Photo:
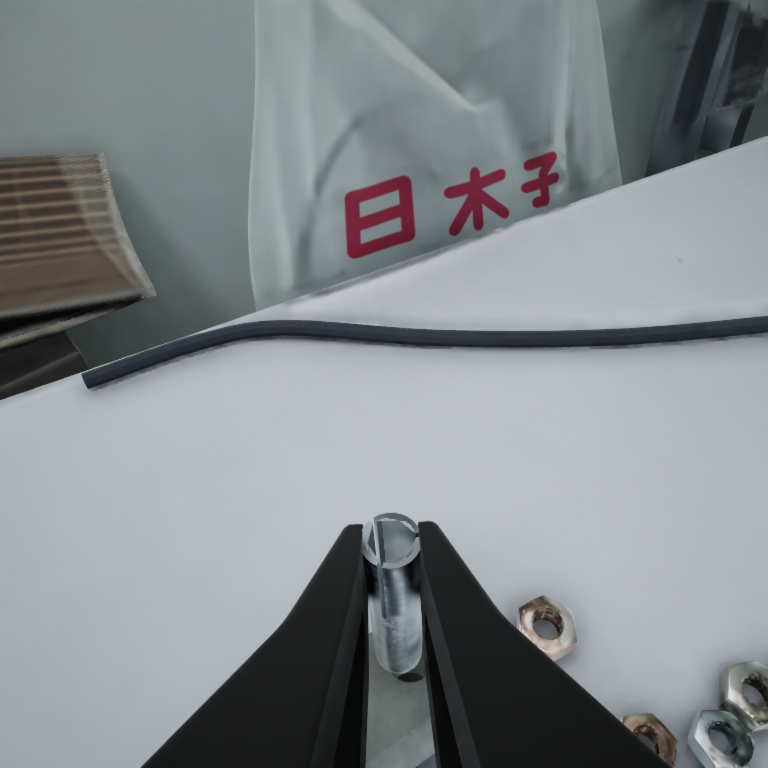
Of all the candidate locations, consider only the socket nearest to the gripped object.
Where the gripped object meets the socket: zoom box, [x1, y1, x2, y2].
[290, 538, 520, 768]
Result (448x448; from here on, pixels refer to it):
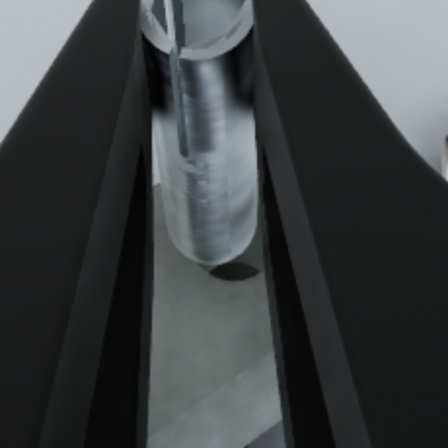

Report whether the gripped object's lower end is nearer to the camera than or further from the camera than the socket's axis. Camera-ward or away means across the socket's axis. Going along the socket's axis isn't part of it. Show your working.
Leading end at (211, 216), socket at (233, 230)
Gap along the axis ≈ 14.3 mm
Pushed straight in, it lands at (214, 261)
Its miss has a component of 30.2 px nearer to the camera
Scale that way ≈ 8.39 px/mm
Offset = 30.2 / 8.39 = 3.6 mm
=> Nearer

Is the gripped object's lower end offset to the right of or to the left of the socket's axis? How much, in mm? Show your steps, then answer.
Leading end at (211, 216), socket at (233, 230)
Gap along the axis ≈ 14.3 mm
Pushed straight in, it lands at (214, 261)
Its miss has a component of 20.0 px to the left
Scale that way ≈ 8.04 px/mm
Offset = 20.0 / 8.04 = 2.5 mm
=> Left, 2.5 mm
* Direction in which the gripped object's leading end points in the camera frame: [0.05, 0.71, 0.71]
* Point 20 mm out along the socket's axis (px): (231, 163)
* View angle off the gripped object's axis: 21 deg
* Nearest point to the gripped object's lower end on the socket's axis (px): (231, 184)
